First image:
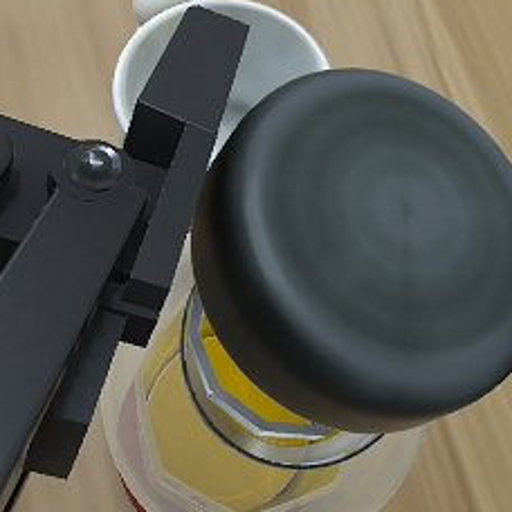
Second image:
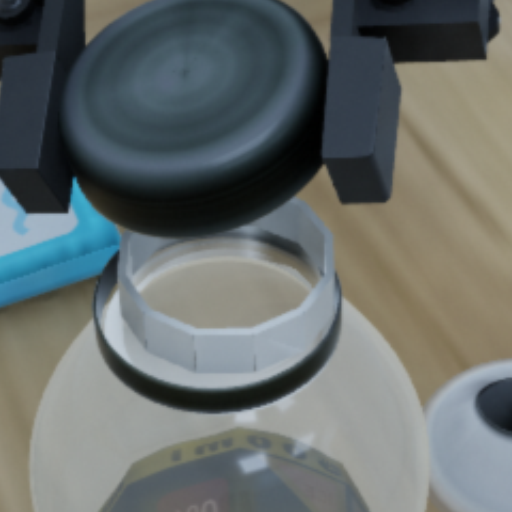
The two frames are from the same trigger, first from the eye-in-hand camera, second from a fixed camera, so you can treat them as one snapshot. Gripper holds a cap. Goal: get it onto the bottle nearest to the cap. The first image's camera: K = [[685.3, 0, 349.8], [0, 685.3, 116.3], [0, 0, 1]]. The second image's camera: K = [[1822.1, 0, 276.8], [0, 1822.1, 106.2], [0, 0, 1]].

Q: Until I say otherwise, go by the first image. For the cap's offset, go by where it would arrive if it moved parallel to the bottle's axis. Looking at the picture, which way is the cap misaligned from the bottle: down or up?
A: Up
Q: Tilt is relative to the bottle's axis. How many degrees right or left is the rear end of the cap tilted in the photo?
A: 12.8° right.
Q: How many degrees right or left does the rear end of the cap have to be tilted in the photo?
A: 12.8° left.
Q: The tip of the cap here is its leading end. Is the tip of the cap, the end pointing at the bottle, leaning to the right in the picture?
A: No
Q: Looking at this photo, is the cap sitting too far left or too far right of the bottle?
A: It's sitting too far right.
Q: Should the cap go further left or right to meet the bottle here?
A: left
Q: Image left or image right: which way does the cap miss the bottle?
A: Image right
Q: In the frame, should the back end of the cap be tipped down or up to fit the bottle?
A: down
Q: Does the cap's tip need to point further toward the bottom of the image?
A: No
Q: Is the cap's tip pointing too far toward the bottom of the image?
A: Yes
